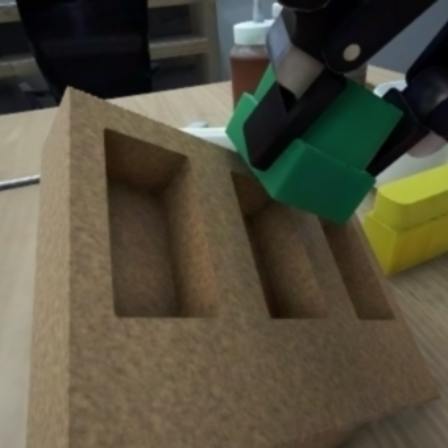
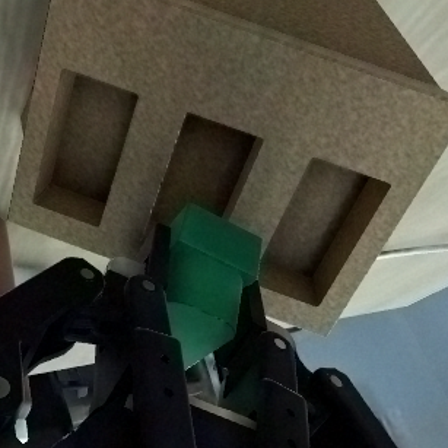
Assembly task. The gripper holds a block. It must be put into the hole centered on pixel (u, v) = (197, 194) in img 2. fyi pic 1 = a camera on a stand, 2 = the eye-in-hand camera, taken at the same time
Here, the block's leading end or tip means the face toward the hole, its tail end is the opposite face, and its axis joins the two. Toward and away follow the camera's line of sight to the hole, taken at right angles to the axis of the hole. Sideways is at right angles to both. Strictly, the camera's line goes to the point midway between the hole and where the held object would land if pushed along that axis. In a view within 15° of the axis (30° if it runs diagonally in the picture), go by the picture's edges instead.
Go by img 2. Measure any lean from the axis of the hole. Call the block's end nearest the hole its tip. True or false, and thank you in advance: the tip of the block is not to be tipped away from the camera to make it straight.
False
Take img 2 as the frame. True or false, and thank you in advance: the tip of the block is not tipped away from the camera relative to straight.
True
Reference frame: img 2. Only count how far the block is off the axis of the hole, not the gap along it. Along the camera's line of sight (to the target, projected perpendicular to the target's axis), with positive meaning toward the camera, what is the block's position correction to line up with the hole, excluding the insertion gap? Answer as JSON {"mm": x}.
{"mm": 23.1}
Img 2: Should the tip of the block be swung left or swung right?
It should be swung left.
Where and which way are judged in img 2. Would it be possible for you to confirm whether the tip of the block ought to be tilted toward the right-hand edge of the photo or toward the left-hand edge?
It ought to be tilted toward the left-hand edge.
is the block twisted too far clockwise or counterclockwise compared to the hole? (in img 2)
clockwise
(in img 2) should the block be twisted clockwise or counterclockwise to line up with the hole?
counterclockwise
